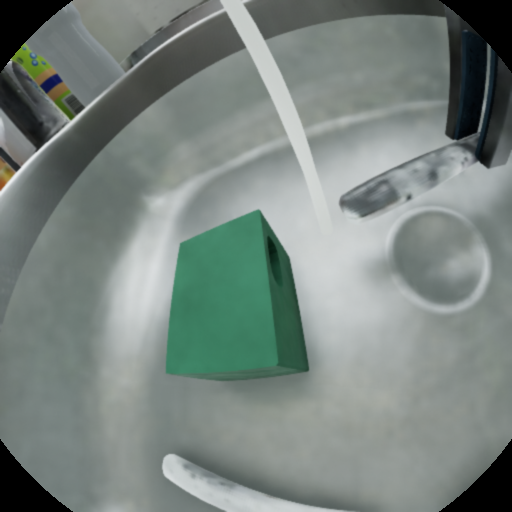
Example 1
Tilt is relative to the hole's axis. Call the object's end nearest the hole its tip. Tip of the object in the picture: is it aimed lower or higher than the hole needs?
lower
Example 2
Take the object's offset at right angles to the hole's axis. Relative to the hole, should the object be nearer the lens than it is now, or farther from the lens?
Nearer
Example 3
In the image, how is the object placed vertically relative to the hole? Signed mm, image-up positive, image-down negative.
+9 mm
